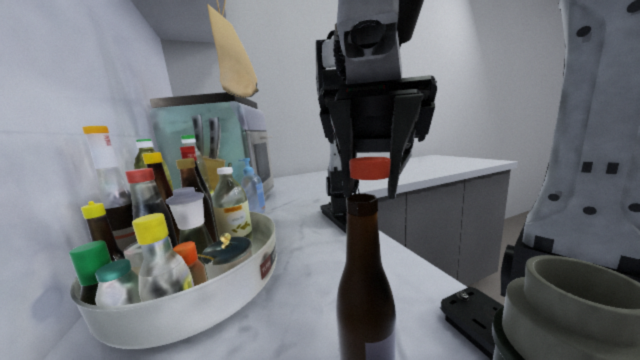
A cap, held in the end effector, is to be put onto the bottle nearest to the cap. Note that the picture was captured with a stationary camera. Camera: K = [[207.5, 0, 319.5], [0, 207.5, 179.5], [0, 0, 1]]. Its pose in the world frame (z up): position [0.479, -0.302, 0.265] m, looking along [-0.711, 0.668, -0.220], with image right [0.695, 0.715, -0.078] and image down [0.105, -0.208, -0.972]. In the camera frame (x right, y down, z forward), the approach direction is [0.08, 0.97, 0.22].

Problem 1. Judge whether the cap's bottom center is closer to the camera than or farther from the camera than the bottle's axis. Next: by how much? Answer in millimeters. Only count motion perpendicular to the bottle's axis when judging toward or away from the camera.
Unclear from this view: probably between 7.0 mm closer and 4.0 mm farther. I'd look again from closer, or from another side.

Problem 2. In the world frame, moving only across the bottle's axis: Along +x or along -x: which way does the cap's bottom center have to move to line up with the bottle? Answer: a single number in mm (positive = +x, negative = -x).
-5.8

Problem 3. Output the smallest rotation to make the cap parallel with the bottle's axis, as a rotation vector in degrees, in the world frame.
[2, 0, 0]

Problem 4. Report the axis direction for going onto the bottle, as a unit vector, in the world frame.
[0.00, 0.00, -1.00]

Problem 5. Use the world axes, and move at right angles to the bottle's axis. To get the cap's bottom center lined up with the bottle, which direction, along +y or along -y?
-y
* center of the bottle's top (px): (361, 197)
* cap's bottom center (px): (369, 176)
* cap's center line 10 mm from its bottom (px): (369, 163)
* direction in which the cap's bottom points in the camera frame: [0.06, 0.98, 0.19]
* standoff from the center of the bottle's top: 17.2 mm
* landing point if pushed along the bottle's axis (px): (370, 197)
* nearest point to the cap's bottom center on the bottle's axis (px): (360, 176)
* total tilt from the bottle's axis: 2°
